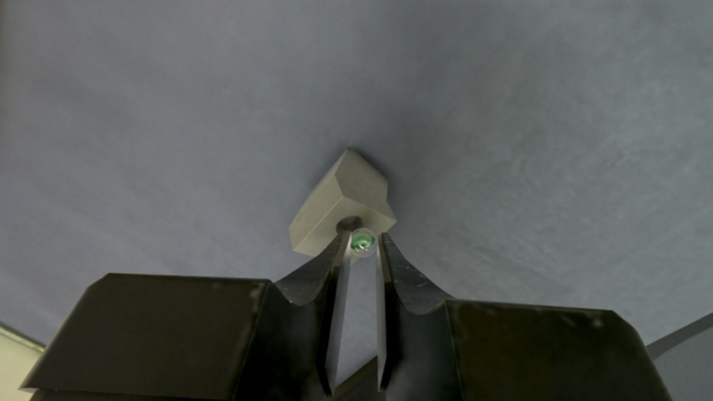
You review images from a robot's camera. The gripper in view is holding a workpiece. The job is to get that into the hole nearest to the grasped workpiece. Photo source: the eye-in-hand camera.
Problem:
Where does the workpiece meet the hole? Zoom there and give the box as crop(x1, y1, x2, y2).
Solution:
crop(310, 180, 410, 280)
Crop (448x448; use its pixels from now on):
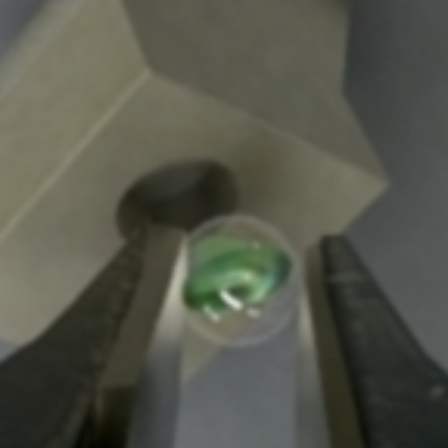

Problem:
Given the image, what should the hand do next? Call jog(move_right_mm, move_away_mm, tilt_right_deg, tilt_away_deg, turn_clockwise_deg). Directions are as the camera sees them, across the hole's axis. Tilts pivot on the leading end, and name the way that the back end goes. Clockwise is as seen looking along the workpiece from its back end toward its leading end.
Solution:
jog(-3.3, -0.5, 3, -9, 0)

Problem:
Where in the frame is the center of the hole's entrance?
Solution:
[178, 207]

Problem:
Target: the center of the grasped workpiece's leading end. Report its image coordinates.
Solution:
[218, 227]

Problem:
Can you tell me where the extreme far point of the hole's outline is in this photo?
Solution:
[194, 245]

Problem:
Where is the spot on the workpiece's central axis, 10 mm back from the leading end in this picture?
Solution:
[244, 304]

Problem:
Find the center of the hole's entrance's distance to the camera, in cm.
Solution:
15.5 cm

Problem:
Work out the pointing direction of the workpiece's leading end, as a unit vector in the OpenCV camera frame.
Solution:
[-0.28, -0.77, 0.58]

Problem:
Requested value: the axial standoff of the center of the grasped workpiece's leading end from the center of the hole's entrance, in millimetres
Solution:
4.5 mm

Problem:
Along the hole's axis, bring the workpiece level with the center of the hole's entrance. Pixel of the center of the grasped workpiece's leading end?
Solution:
[206, 198]

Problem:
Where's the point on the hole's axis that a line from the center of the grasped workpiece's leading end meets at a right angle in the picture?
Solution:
[189, 235]

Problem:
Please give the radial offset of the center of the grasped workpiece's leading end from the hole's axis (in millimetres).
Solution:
3.3 mm
